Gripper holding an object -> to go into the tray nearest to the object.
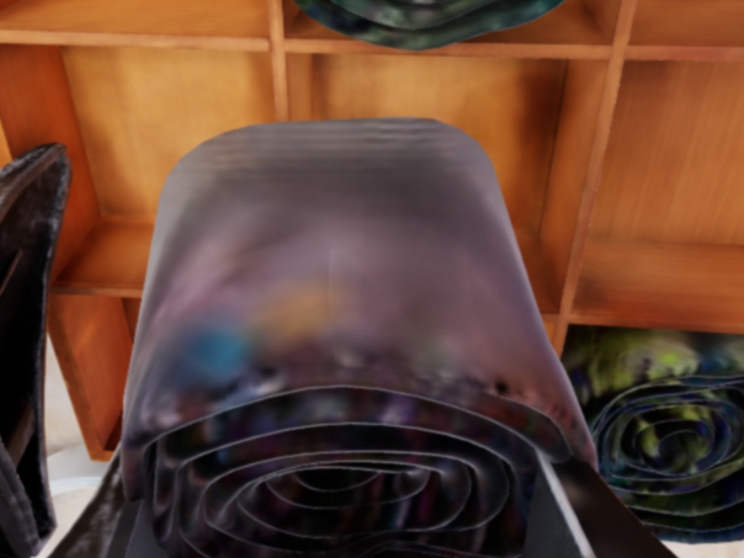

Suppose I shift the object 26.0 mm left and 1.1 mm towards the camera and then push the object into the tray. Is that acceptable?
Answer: No. That move goes the wrong way. Swing the object's tail end 9.5° left and 11.4° towards the camera, pivoting on its leading end. Shift the object 26.0 mm right and 1.1 mm towards the camera. Then slide it straight in.
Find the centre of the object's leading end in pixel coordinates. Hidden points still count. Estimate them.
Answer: [330, 251]
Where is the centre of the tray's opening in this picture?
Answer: [434, 195]
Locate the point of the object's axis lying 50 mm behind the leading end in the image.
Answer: [342, 429]
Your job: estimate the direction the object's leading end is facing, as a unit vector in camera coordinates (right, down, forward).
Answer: [-0.04, -0.73, 0.69]
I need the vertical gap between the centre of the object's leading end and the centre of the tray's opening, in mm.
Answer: 30.5 mm
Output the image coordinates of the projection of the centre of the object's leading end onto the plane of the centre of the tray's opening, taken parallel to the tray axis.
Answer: [342, 191]
